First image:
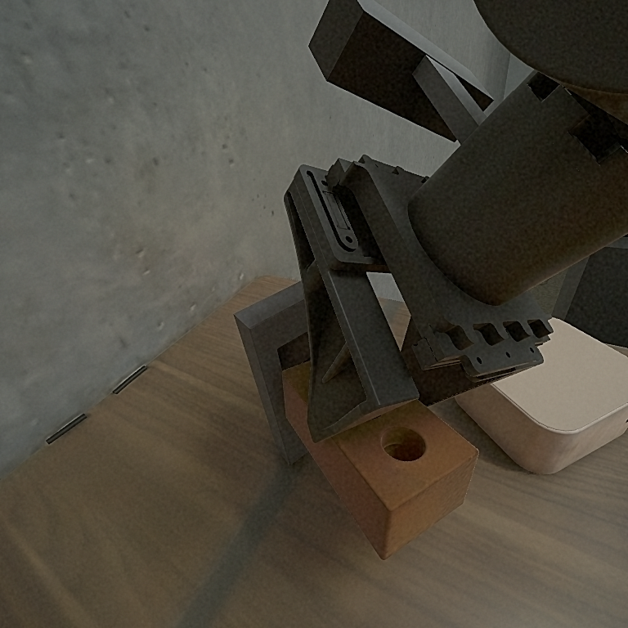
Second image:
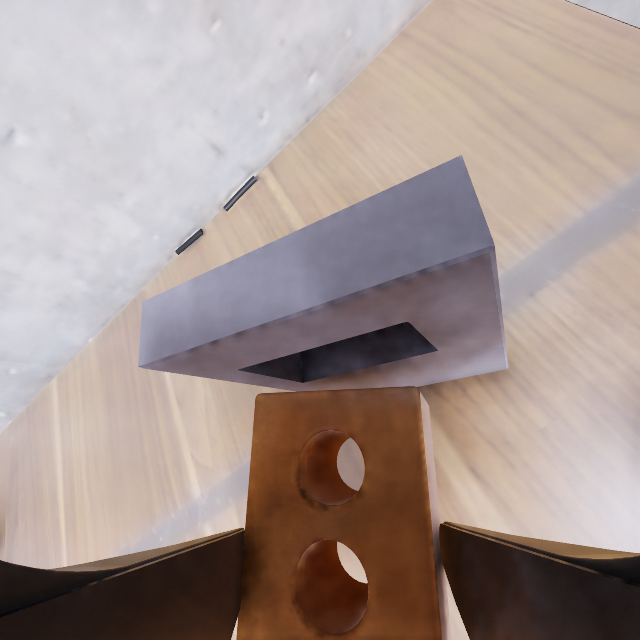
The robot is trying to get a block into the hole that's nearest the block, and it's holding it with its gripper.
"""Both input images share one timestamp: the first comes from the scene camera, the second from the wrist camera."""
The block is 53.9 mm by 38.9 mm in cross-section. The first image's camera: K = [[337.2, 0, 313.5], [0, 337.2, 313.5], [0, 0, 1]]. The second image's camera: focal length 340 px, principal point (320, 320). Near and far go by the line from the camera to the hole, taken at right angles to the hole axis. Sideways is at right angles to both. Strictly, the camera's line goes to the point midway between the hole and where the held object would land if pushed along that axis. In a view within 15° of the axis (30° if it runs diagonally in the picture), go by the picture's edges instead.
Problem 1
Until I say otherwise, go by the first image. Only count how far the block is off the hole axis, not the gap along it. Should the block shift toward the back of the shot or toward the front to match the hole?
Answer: Toward the front
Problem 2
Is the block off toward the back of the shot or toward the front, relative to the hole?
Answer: Toward the back
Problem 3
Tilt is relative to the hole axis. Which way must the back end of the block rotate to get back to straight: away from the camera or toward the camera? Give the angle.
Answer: Away from the camera, 7°
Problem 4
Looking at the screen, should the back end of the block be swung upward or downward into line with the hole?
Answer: upward
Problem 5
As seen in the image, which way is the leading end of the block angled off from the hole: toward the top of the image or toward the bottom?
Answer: top
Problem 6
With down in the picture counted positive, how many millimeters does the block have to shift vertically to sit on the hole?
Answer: -13.6 mm
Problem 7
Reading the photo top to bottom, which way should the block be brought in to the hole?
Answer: Toward the top
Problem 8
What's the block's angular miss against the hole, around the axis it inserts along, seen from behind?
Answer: 8 degrees clockwise
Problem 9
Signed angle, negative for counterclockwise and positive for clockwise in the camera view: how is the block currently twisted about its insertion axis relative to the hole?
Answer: 8°
